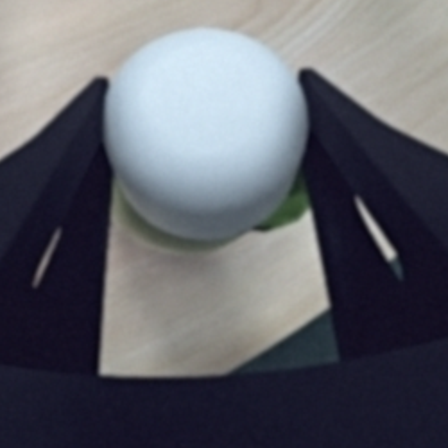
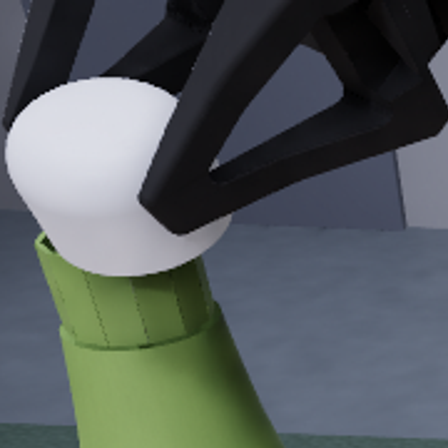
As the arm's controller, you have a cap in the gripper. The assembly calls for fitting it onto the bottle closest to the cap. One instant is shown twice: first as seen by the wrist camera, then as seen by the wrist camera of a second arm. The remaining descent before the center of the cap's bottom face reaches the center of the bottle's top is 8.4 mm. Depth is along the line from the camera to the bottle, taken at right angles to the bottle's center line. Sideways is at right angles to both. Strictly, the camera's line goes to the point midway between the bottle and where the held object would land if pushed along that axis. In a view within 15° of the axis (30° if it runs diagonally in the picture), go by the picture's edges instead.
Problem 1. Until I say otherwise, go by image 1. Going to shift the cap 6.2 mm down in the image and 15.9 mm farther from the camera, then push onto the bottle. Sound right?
Not yet. Swing the cap's tail end 22° down in the image and 7° farther from the camera, pivoting on its leading end. Then make that move, and guide it straight on.
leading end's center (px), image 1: (205, 155)
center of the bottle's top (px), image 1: (262, 162)
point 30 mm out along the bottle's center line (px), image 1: (308, 149)
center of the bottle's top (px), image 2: (115, 233)
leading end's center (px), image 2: (144, 216)
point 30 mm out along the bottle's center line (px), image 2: (80, 117)
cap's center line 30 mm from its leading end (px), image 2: (89, 115)
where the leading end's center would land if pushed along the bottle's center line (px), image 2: (153, 247)
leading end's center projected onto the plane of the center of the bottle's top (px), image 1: (198, 158)
